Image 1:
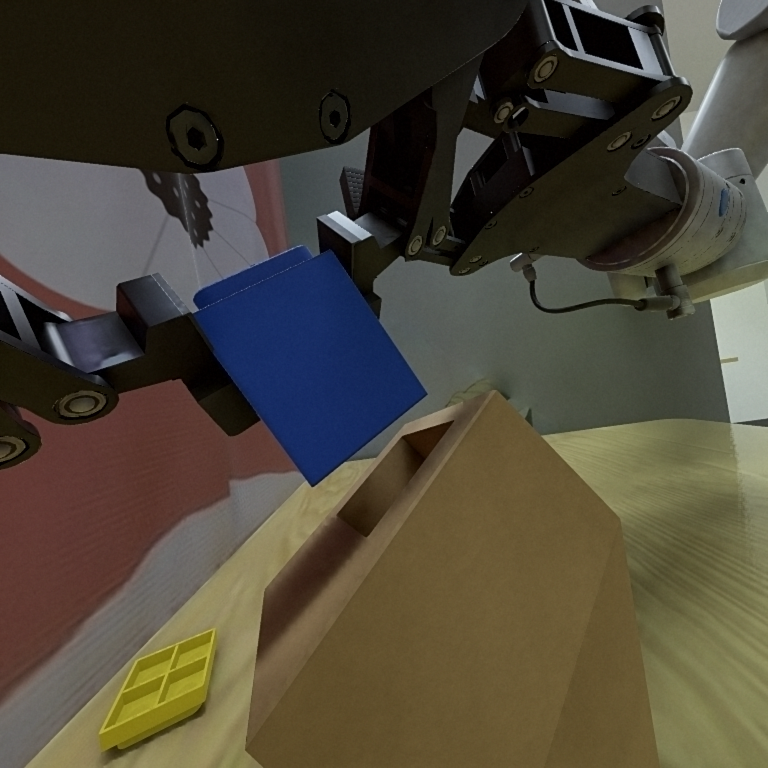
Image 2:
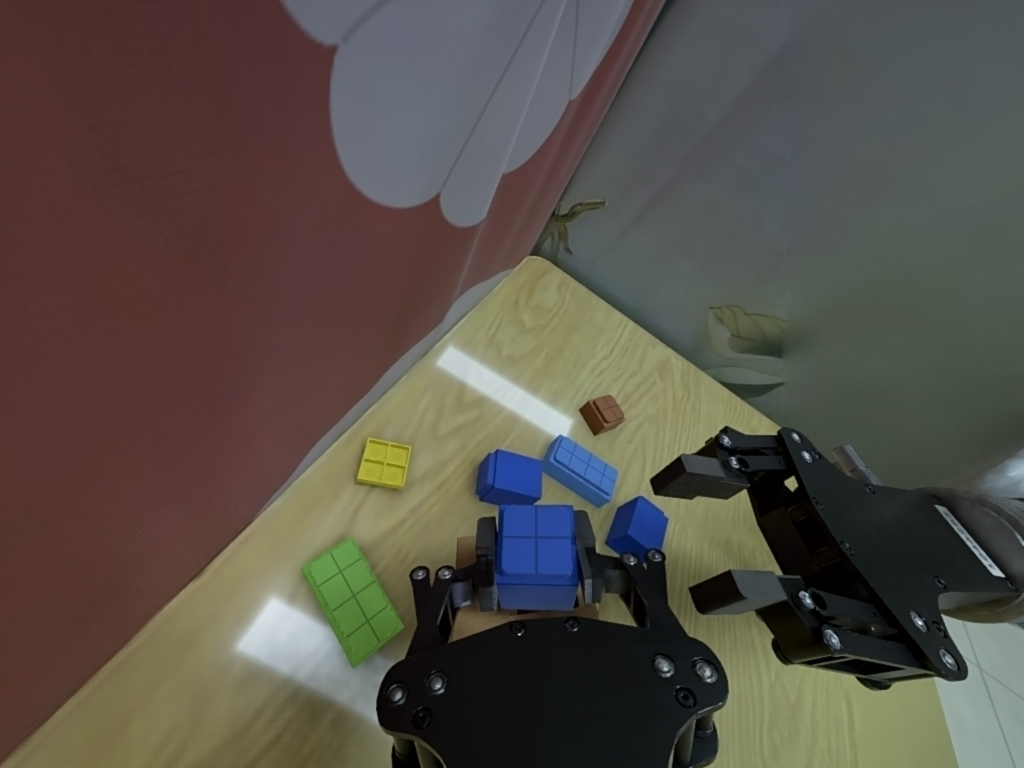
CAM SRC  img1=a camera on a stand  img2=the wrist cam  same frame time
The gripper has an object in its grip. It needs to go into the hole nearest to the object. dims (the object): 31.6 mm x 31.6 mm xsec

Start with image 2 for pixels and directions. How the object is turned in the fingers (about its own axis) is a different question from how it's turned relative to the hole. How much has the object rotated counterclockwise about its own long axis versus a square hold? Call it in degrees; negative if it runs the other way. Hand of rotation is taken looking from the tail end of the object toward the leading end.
-5

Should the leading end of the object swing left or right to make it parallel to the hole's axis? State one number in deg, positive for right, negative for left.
6

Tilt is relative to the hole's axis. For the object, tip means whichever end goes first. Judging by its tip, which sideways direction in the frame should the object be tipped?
Right

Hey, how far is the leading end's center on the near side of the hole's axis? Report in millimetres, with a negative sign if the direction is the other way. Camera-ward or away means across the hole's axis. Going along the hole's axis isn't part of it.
4.2

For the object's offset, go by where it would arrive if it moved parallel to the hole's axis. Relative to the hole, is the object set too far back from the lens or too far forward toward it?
Too far forward toward the lens, 4.2 mm.

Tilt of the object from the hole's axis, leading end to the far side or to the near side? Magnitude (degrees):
Far side, 9°

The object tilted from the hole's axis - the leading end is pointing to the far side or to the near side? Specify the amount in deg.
Far side, 9°

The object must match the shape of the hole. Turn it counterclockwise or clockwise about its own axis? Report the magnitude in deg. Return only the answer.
Counterclockwise, 6°

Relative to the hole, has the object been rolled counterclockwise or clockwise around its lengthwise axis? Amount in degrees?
Clockwise, 6°
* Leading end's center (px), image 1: (357, 434)
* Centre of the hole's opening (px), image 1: (389, 472)
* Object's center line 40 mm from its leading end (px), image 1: (265, 303)
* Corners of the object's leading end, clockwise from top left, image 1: (300, 465), (382, 403), (429, 393), (312, 488)
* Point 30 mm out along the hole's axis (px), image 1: (312, 394)
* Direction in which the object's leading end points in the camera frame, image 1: [0.56, 0.82, 0.09]
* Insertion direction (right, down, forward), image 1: [0.70, 0.71, 0.03]
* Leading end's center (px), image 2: (536, 571)
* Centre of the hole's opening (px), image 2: (540, 575)
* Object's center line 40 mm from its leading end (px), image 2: (536, 540)
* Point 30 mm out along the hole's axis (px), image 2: (530, 547)
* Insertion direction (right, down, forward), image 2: [0.19, 0.74, 0.65]
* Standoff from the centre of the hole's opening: 14.2 mm
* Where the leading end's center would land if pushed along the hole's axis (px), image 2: (540, 584)
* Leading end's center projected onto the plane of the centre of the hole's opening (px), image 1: (395, 472)
